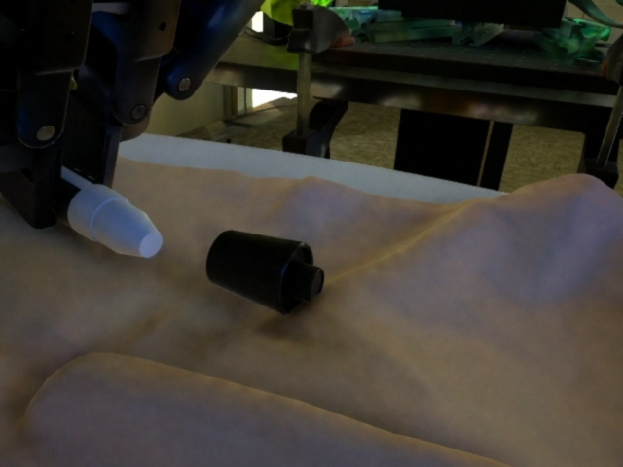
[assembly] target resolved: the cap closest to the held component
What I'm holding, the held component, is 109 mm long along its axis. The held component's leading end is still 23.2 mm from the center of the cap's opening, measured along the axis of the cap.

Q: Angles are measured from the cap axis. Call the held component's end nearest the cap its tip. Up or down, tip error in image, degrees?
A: Down 11°

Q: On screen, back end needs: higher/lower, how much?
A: Lower, 11°

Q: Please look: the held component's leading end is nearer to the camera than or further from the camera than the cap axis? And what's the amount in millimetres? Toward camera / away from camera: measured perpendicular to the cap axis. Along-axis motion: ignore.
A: Nearer, 1.7 mm

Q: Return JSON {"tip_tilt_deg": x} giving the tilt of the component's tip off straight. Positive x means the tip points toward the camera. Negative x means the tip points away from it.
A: {"tip_tilt_deg": 5}
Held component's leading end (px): (151, 244)
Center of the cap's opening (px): (223, 257)
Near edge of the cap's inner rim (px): (209, 252)
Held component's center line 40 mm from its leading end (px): (72, 196)
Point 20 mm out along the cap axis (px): (166, 240)
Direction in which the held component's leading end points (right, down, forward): [0.79, 0.38, -0.47]
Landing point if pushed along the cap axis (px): (217, 265)
